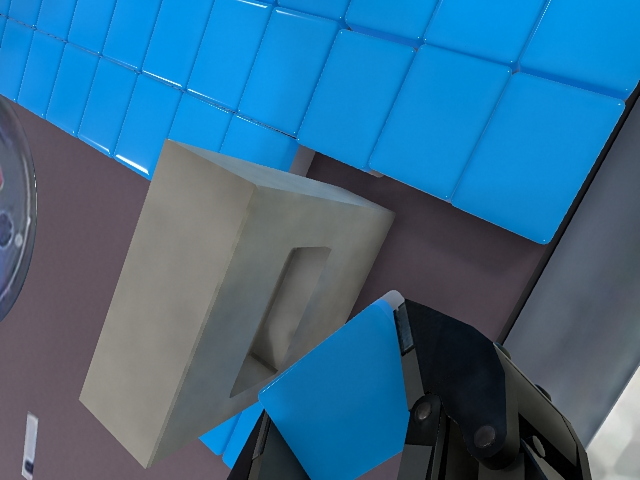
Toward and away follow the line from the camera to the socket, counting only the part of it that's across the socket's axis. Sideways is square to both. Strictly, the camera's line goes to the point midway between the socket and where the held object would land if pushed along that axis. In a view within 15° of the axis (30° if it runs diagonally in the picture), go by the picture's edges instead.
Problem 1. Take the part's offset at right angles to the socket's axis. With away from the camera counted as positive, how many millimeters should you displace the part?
-4 mm

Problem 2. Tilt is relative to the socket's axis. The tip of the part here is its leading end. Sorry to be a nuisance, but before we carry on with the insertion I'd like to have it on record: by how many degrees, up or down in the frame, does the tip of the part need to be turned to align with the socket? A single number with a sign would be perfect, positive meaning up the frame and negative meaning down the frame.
-21°

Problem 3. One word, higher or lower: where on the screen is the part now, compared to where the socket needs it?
higher

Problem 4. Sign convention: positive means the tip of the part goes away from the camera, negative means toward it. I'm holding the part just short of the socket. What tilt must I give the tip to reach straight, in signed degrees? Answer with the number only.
15

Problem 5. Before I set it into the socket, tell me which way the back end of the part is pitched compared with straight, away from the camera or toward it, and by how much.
Away from the camera by 15°

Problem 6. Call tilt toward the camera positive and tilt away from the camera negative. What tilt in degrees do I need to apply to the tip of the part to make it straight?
-15°
